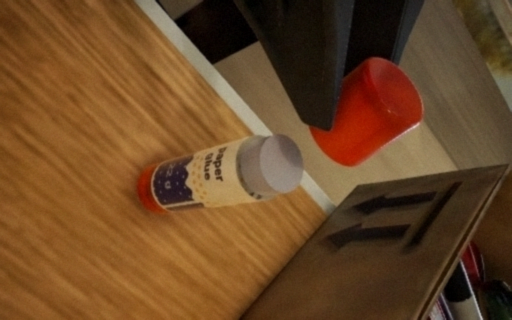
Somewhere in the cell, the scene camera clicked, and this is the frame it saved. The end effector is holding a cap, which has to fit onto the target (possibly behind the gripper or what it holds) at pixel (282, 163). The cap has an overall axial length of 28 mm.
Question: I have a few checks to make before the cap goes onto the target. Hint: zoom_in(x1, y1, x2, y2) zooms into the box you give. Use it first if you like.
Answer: zoom_in(240, 60, 460, 280)
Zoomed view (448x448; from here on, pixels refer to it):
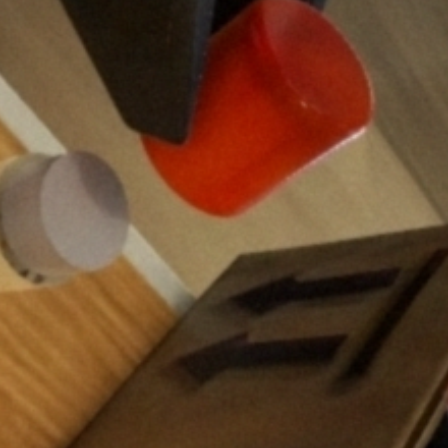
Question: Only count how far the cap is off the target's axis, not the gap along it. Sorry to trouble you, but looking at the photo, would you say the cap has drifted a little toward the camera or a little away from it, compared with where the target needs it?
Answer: away
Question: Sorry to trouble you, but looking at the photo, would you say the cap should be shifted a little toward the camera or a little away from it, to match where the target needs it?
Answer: toward
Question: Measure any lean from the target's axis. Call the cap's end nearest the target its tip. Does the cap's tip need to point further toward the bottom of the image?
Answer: No
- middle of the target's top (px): (86, 210)
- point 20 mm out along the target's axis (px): (169, 192)
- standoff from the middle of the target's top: 18.7 mm
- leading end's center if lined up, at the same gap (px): (163, 193)
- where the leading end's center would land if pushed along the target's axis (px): (121, 169)
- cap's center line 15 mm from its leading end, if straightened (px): (268, 131)
